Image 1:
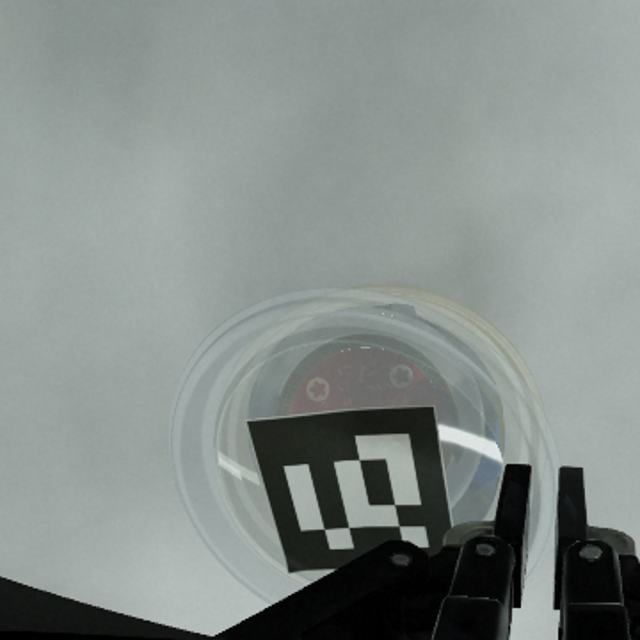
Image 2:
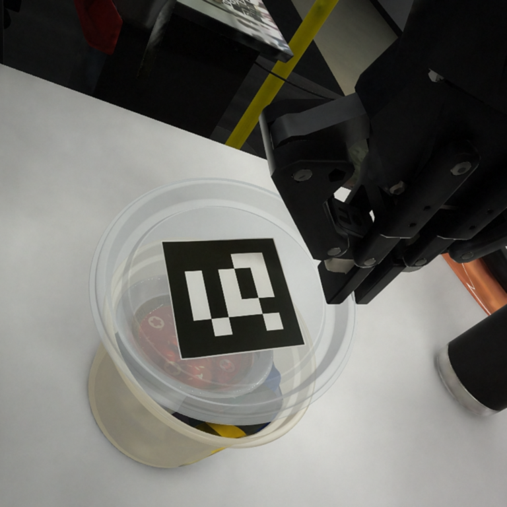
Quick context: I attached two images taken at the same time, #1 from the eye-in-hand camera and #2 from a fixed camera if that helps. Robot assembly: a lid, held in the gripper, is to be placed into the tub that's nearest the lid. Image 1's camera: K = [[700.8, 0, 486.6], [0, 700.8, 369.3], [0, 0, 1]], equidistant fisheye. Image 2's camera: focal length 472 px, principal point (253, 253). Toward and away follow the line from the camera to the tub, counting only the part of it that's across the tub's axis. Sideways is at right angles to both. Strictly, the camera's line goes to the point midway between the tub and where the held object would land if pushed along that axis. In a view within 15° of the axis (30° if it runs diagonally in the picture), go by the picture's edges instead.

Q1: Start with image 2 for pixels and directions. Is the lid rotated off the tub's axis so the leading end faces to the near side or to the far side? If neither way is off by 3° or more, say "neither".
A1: far side
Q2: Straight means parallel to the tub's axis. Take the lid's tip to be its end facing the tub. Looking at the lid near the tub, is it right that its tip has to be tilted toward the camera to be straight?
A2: Yes
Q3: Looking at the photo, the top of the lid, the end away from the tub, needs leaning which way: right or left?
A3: right
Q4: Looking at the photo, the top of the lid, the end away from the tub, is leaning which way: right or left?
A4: left
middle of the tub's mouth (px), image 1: (382, 458)
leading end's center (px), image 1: (359, 476)
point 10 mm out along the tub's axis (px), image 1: (384, 469)
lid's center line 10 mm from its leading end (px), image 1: (350, 494)
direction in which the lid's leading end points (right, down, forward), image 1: [0.09, -0.39, 0.92]
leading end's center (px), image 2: (229, 290)
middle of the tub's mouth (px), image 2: (221, 326)
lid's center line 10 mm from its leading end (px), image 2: (234, 279)
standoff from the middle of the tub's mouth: 23.7 mm
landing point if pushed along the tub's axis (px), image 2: (205, 317)
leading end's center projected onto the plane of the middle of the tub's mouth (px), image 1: (356, 449)
